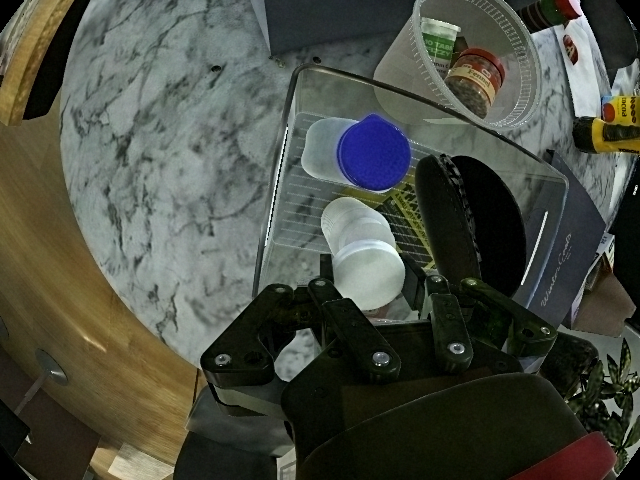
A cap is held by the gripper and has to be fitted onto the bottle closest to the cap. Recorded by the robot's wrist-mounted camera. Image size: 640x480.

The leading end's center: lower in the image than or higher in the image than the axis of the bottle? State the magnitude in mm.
lower, 4.4 mm
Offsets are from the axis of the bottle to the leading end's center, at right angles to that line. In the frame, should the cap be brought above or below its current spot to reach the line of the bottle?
Above
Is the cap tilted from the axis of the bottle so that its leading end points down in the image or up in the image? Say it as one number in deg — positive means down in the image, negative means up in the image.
-9.5
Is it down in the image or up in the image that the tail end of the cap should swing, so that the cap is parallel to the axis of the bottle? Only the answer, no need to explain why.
up
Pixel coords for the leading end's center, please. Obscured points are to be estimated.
(365, 271)
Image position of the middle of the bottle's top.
(370, 249)
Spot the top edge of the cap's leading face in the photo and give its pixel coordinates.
(369, 238)
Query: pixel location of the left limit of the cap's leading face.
(328, 271)
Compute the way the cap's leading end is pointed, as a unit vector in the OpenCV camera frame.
[-0.01, -0.45, 0.89]
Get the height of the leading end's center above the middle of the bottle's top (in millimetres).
28.5 mm
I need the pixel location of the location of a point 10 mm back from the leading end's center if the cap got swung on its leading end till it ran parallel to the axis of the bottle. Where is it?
(370, 278)
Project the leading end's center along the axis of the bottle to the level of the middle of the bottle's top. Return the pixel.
(355, 255)
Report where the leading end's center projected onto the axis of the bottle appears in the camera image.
(382, 264)
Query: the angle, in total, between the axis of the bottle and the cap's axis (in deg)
11.0°
